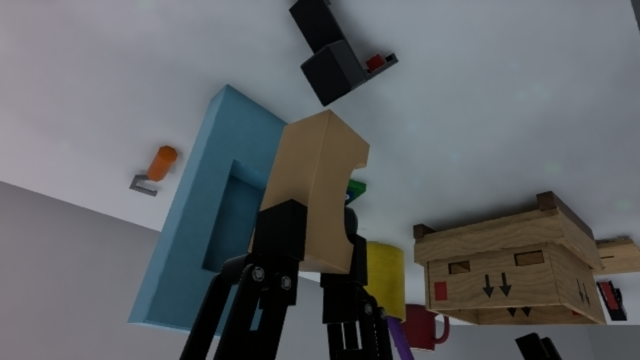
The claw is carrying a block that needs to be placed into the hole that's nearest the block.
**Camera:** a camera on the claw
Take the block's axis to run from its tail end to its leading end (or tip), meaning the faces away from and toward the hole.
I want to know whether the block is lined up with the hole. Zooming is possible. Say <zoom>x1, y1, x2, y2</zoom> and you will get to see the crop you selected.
<zoom>110, 80, 370, 340</zoom>
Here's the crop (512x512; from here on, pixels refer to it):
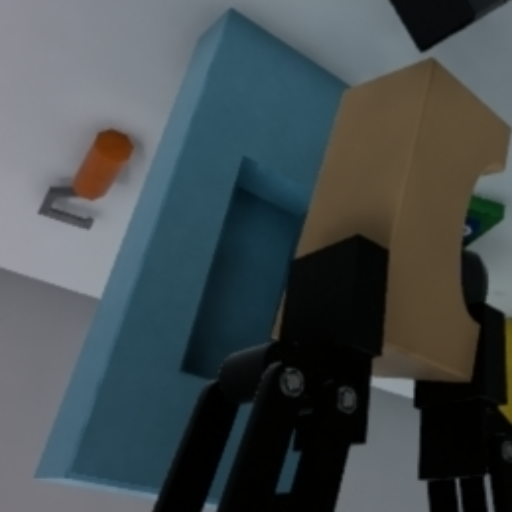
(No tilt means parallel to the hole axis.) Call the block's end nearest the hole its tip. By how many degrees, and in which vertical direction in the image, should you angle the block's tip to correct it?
9° down
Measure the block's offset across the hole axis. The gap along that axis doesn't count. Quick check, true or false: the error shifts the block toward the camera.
False
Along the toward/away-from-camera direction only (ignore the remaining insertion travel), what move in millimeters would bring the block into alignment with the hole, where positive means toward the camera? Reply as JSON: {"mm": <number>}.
{"mm": 2.0}
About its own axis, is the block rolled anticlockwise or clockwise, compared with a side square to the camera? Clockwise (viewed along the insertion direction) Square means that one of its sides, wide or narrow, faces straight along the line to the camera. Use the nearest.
Clockwise
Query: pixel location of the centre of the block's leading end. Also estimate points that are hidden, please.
[356, 231]
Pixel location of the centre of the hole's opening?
[264, 274]
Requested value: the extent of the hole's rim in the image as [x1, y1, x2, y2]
[179, 154, 329, 403]
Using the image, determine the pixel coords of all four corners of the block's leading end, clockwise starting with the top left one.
[342, 91], [422, 151], [371, 377], [268, 337]
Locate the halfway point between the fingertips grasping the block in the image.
[404, 291]
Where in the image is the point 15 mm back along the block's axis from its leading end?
[404, 223]
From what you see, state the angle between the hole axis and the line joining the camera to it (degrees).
34
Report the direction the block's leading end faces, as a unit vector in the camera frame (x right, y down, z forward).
[-0.73, 0.15, 0.67]
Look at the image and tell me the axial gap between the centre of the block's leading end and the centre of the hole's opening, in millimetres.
37.6
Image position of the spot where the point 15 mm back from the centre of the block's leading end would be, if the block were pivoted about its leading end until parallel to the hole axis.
[400, 213]
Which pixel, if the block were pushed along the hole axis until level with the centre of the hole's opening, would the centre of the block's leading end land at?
[268, 267]
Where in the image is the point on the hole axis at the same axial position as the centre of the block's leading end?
[352, 239]
